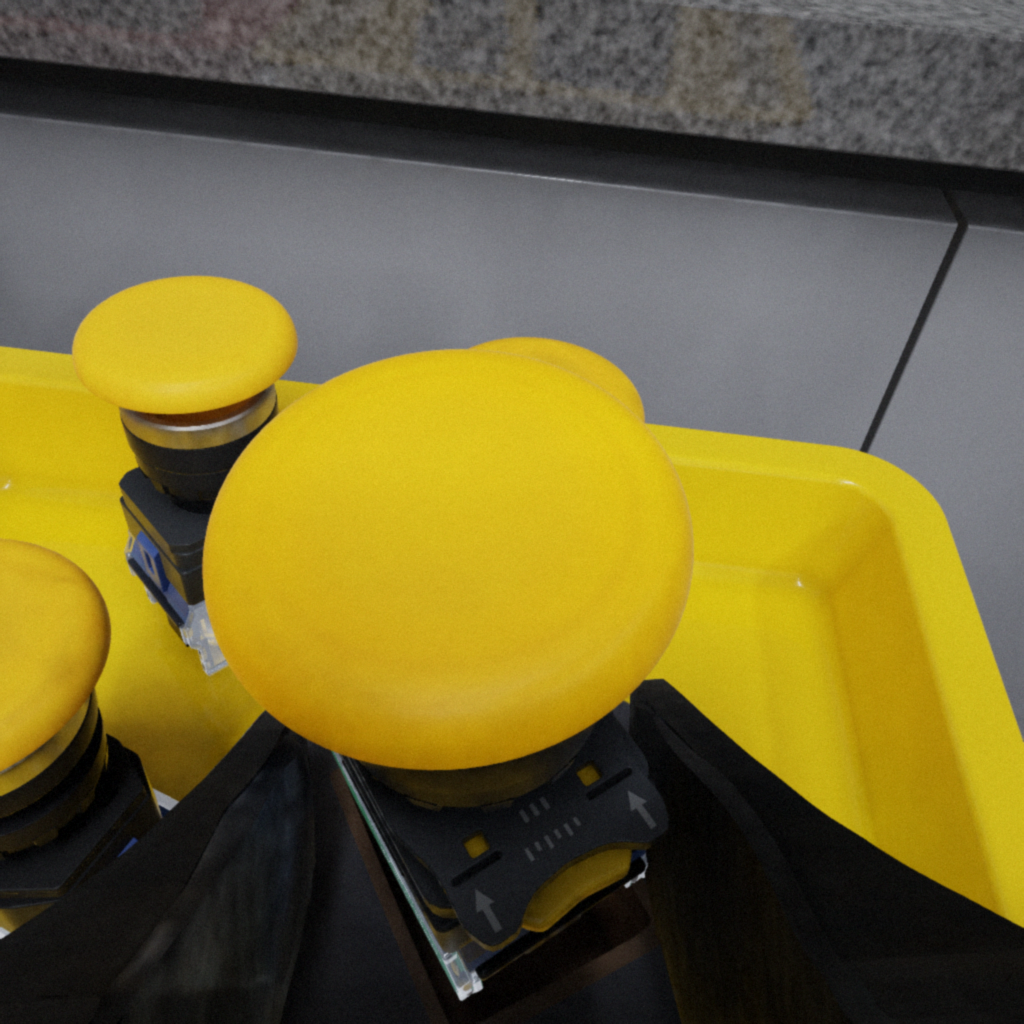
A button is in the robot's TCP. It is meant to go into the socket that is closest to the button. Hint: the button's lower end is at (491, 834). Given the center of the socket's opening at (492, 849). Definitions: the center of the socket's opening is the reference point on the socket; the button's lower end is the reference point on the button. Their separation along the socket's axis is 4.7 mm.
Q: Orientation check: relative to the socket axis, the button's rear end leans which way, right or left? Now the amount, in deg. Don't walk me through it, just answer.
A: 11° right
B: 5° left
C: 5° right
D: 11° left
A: B
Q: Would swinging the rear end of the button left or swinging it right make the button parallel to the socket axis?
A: Right
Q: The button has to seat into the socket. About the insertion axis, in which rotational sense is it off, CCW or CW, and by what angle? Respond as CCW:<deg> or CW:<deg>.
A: CCW:4
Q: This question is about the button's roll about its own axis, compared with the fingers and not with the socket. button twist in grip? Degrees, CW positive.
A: -28°
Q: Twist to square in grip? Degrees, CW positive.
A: +28°
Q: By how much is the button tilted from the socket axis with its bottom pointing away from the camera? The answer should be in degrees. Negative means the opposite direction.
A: +9
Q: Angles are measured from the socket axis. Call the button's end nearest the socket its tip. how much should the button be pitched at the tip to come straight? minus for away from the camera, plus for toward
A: +9°
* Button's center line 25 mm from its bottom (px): (481, 763)
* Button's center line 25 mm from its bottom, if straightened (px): (503, 736)
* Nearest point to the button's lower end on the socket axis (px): (494, 833)
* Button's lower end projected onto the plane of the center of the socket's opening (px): (490, 849)
